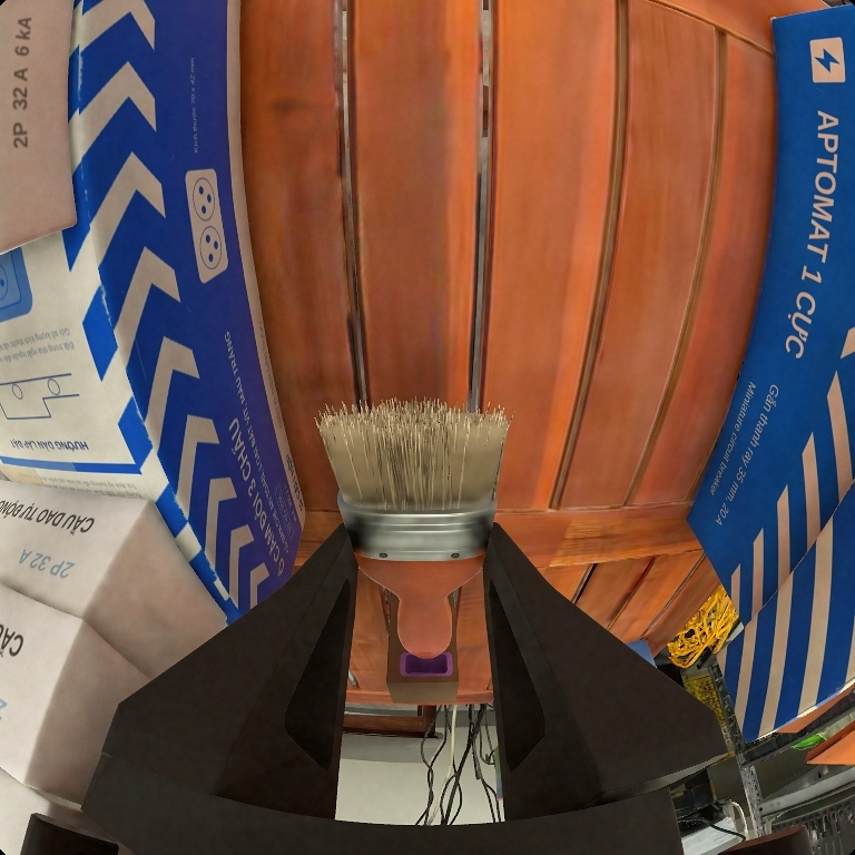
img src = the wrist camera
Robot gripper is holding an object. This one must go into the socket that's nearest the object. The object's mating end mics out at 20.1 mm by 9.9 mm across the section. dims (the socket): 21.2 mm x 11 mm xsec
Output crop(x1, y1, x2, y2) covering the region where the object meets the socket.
crop(360, 550, 510, 700)
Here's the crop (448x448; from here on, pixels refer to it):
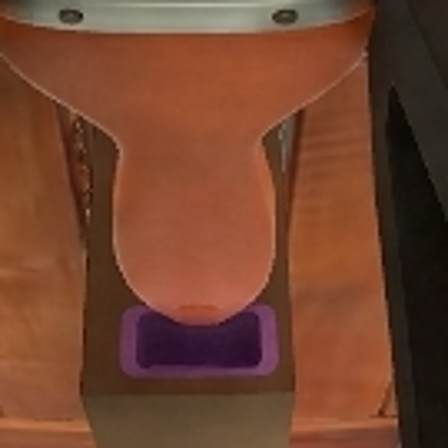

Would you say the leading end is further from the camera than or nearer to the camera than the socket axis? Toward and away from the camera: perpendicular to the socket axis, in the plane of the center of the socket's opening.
Further

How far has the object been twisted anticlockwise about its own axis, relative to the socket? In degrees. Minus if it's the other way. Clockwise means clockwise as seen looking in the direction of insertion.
-1

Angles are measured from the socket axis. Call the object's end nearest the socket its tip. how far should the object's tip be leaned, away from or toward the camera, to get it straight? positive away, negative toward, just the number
-9°

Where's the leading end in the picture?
(199, 305)

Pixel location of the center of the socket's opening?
(198, 340)

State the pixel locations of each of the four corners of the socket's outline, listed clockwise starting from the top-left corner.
(137, 313), (260, 311), (262, 368), (135, 369)

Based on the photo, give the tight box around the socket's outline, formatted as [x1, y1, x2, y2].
[135, 311, 262, 369]

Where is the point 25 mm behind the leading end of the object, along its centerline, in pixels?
(197, 266)

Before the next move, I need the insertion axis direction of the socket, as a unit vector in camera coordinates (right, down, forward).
[0.02, 0.82, 0.58]

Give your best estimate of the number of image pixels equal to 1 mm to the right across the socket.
5.9

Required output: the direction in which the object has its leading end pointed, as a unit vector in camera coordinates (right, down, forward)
[0.01, 0.71, 0.70]

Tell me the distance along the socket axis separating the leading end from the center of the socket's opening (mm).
6

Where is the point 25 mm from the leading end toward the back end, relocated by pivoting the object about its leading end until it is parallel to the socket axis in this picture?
(196, 242)

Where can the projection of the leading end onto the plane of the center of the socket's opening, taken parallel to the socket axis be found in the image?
(200, 318)

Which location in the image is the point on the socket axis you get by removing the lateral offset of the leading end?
(198, 328)
